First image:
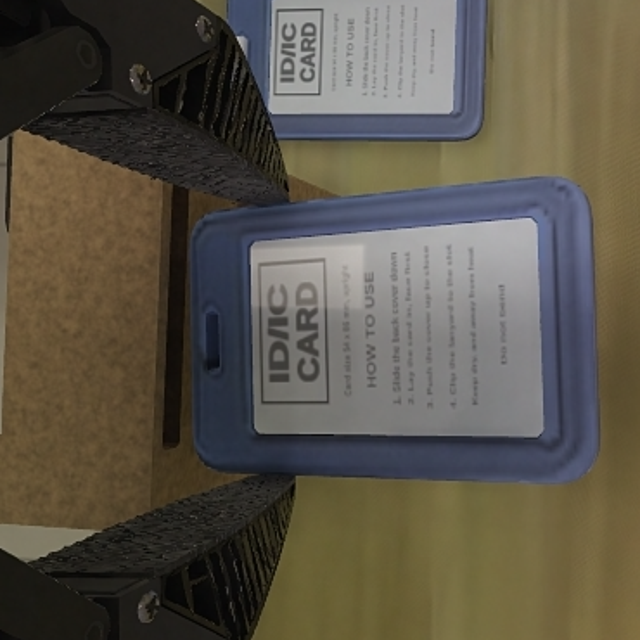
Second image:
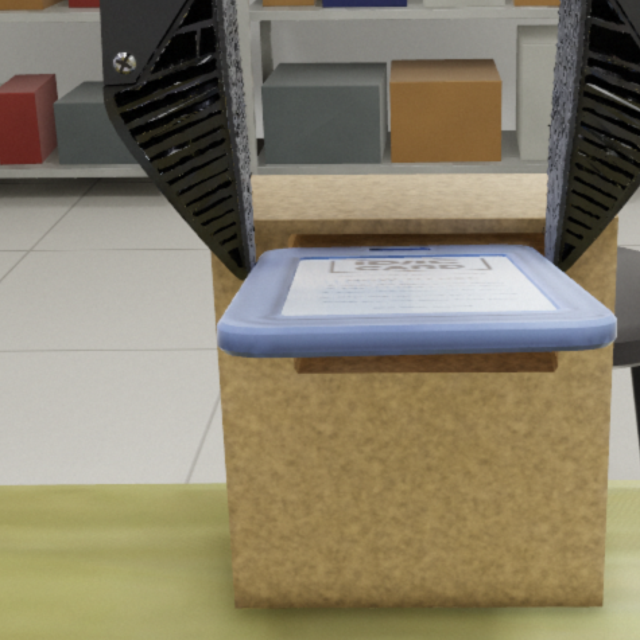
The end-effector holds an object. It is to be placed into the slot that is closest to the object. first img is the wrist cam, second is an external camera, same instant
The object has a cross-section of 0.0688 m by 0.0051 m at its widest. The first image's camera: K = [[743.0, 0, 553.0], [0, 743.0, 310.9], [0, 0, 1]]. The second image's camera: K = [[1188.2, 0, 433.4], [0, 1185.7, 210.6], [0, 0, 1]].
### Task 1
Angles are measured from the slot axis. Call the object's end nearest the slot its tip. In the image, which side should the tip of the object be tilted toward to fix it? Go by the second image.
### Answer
Right
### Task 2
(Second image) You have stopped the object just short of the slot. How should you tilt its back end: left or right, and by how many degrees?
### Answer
Left, 3.1°
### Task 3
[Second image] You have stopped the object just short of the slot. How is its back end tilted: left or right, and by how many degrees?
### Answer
Right, 3.1°
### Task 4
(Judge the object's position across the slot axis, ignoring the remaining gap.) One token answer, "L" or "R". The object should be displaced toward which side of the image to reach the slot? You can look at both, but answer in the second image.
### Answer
R
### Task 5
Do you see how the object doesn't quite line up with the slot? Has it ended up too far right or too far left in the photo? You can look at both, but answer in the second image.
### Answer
It's ended up too far left.
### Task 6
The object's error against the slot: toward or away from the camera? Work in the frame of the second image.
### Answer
Away
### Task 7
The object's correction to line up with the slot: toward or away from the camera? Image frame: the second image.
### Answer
Toward
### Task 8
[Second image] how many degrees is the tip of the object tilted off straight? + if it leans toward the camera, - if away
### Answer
-12.5°
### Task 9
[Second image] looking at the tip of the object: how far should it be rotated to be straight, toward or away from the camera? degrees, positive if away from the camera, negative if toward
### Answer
-12.5°
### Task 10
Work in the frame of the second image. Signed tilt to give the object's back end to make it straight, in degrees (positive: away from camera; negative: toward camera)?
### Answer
+12.5°
